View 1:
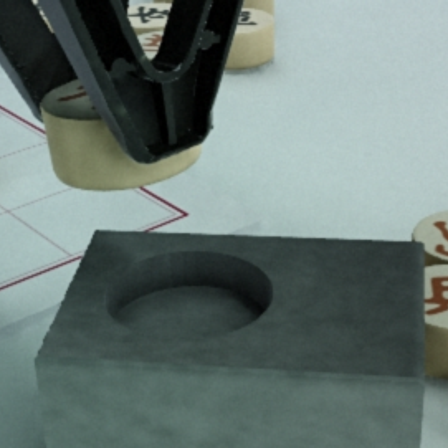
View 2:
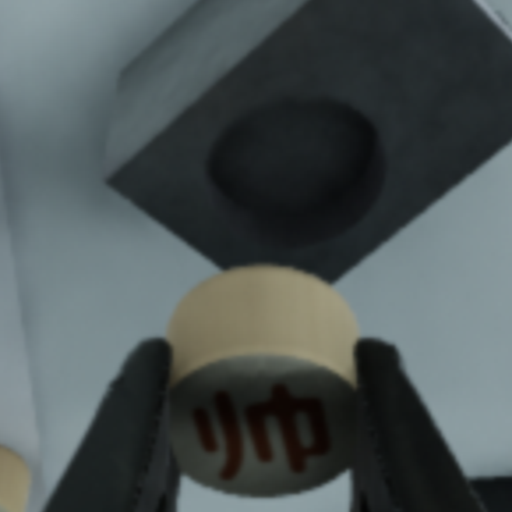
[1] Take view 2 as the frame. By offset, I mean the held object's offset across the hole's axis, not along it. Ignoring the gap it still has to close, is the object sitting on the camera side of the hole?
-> No

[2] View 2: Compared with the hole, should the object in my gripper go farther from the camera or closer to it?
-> It should go closer to the camera.

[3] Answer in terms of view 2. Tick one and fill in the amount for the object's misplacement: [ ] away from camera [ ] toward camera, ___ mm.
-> Away from camera, 4.2 mm

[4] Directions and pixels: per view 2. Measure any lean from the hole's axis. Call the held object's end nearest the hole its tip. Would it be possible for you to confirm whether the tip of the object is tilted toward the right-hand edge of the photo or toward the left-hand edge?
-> It is tilted toward the right-hand edge.

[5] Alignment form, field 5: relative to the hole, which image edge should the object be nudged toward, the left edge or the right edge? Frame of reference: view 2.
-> Right edge

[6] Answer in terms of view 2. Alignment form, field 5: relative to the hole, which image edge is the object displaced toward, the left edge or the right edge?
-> Left edge

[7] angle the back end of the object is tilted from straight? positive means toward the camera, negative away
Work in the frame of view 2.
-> -2°
